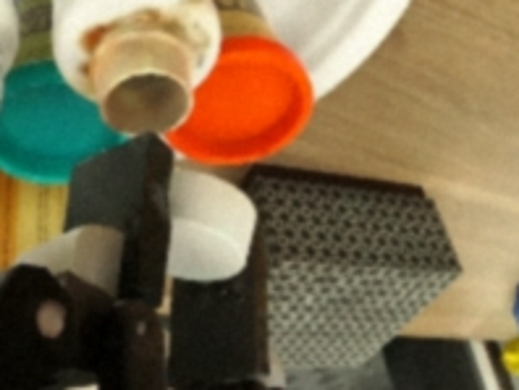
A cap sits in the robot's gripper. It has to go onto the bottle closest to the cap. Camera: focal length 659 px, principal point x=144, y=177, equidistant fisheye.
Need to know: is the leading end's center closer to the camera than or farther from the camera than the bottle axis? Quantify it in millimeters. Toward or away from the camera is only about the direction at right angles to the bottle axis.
Farther, 6.9 mm
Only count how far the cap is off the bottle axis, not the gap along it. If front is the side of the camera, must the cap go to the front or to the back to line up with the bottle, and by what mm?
To the front, 6.9 mm.
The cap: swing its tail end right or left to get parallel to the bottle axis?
Right
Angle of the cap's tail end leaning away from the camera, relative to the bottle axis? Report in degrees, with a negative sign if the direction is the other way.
6
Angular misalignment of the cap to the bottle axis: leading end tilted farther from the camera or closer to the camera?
Closer
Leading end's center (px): x=191, y=204
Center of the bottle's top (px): x=146, y=106
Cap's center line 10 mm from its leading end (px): x=181, y=246
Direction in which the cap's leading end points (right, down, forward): [0.24, -0.82, 0.51]
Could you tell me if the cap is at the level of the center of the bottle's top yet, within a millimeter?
No
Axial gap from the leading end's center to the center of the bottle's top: 24.2 mm
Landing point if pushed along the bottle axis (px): x=177, y=123
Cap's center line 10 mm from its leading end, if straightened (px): x=198, y=244
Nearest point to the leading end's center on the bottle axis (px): x=158, y=189
